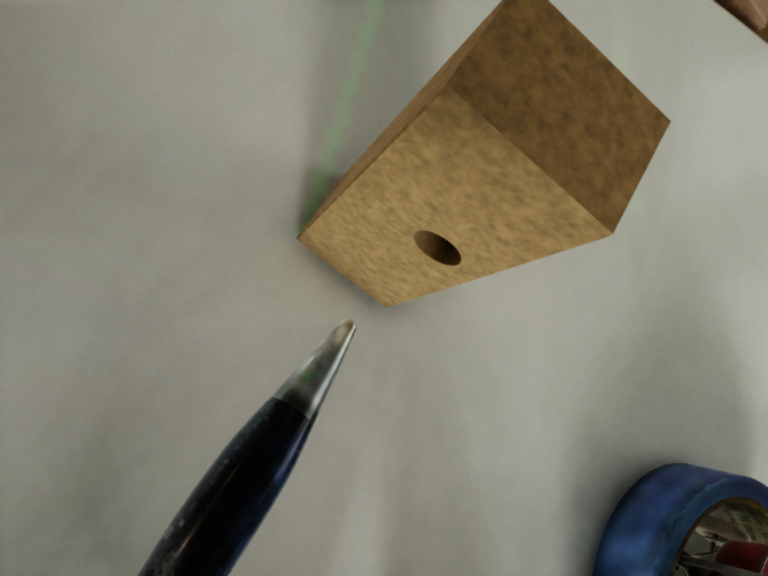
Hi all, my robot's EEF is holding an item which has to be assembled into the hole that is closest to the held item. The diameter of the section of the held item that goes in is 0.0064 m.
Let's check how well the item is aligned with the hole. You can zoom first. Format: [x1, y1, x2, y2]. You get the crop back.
[150, 0, 610, 460]
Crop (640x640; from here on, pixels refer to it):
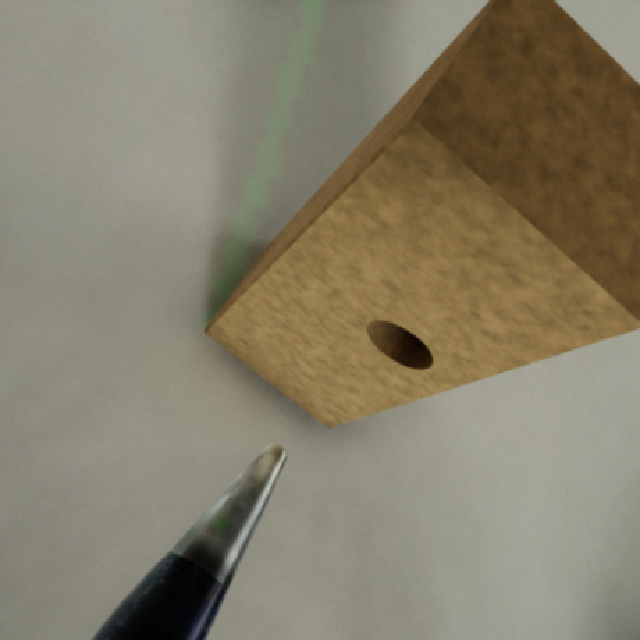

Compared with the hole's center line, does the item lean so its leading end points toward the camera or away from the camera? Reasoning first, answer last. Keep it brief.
If it were straight, the item would be seen about 75° from end-on
It's seen about 69° from end-on
Its rear end leans 75 - 69 = 6° toward the camera, so its leading end points away from the camera
Final answer: away

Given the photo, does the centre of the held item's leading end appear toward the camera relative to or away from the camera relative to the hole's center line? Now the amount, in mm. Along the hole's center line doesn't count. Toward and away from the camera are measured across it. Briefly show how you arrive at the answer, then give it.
Leading end at (279, 448), hole at (399, 345)
Gap along the axis ≈ 28.2 mm
Pushed straight in, it lands at (387, 287)
Its miss has a component of 42.2 px toward the camera
Scale that way ≈ 3.1 px/mm
Offset = 42.2 / 3.1 = 13.6 mm
Final answer: toward, 13.6 mm

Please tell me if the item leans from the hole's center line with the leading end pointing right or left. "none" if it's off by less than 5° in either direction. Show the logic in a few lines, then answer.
Leading end at (279, 448)
20 mm back along its center line: (191, 580)
If it were straight, that would be at (189, 582)
The difference has a component of 0.7 px right
At about 8.39 px/mm, that's 0.7 / 8.39 = 0.1 mm
Its rear end leans asin(0.1 / 20) = 0° that way
Final answer: none
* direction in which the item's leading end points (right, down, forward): [0.49, -0.75, 0.44]
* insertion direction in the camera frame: [0.52, -0.79, 0.33]
